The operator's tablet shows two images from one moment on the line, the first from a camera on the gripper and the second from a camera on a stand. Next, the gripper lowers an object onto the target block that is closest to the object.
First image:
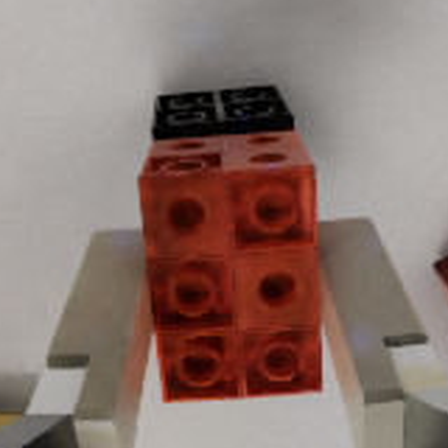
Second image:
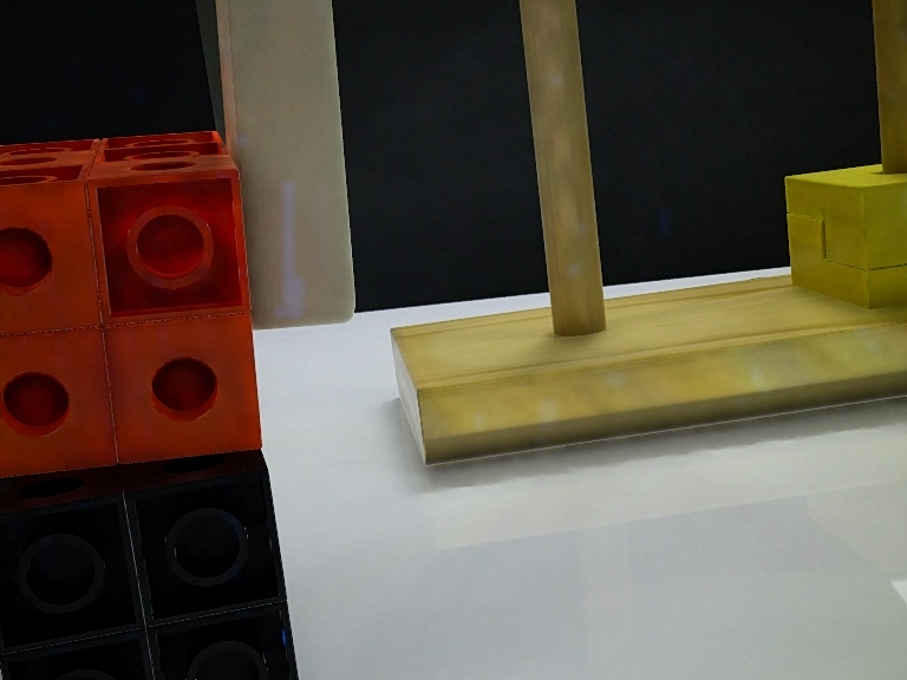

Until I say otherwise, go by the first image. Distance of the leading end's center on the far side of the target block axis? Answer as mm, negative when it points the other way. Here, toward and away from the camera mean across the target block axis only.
3
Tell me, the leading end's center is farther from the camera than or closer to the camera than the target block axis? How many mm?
farther, 3 mm
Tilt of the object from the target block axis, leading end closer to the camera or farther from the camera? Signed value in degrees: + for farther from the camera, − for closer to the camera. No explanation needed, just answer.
5
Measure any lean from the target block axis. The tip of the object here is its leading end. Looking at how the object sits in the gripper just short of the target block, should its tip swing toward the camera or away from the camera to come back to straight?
Its tip should swing 5° toward the camera.
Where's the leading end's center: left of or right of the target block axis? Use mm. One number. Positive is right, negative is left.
-1
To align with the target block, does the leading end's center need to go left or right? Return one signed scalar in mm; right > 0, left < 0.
1
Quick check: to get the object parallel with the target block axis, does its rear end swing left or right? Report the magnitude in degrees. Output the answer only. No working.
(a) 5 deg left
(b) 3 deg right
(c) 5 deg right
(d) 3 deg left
b
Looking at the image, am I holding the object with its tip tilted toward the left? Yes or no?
No
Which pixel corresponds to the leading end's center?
(232, 236)
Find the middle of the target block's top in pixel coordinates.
(231, 218)
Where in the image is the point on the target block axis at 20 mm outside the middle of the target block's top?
(237, 248)
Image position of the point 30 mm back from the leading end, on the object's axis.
(234, 279)
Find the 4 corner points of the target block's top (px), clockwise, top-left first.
(150, 126), (294, 112), (304, 300), (172, 314)
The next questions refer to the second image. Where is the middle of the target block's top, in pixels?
(125, 443)
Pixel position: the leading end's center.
(122, 406)
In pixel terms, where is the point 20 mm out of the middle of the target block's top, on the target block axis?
(104, 314)
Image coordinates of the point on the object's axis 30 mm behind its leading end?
(100, 212)
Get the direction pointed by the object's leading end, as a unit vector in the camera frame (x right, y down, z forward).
[0.05, 0.97, 0.25]
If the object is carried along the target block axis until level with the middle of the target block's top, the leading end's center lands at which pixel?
(127, 438)
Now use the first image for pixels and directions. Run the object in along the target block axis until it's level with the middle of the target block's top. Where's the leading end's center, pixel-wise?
(231, 229)
